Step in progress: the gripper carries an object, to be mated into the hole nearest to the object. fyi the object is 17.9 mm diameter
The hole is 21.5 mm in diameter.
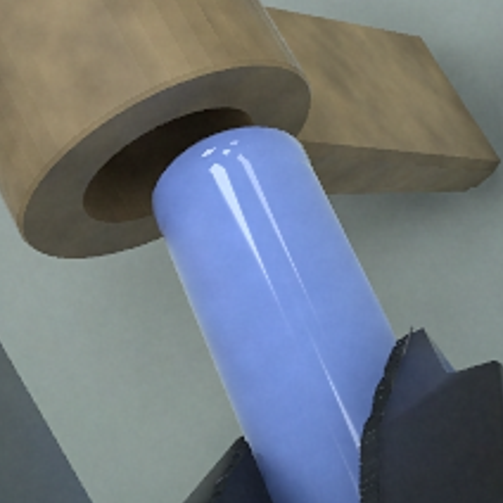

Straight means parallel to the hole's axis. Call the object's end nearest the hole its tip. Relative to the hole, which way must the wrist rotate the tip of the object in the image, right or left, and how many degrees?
Left, 4 degrees
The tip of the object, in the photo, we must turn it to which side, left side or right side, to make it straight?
left
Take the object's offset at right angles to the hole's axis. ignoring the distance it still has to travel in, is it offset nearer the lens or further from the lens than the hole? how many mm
nearer the lens, 2.7 mm
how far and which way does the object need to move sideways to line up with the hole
5.0 mm left
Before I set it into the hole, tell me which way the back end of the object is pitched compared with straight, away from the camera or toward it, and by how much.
Toward the camera by 14°
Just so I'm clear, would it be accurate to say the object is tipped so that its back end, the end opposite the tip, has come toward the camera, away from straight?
Yes
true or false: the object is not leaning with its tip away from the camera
false
